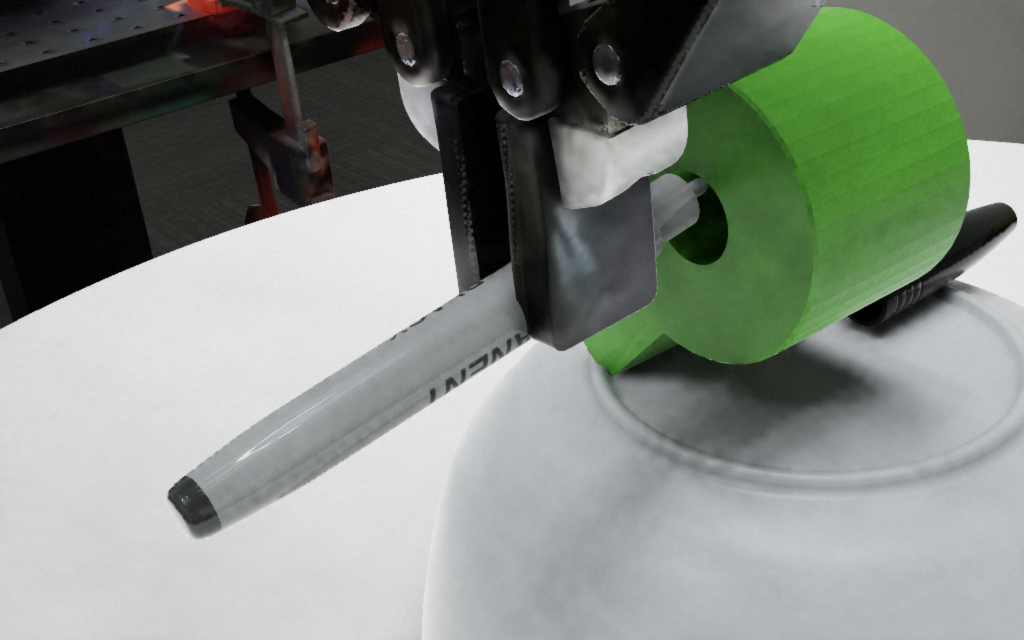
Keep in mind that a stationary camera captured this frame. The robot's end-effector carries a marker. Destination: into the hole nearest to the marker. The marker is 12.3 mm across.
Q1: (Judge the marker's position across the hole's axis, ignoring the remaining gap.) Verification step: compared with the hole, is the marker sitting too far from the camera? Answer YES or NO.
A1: NO
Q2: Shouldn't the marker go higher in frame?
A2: No
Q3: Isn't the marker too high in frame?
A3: Yes
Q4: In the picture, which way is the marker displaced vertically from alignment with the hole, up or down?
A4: Up
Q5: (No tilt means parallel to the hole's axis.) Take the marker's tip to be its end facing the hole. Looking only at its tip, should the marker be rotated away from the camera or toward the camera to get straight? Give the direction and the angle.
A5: Away from the camera, 3.4°
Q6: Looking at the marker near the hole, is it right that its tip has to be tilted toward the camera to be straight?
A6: No
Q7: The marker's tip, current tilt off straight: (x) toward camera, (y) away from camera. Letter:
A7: x
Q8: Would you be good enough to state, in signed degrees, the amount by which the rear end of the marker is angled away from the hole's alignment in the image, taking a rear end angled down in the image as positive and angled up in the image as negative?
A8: +8.0°
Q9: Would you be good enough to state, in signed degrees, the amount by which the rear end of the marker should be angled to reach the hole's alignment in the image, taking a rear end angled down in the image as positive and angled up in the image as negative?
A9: -8.0°
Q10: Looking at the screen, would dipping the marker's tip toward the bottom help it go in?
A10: Yes
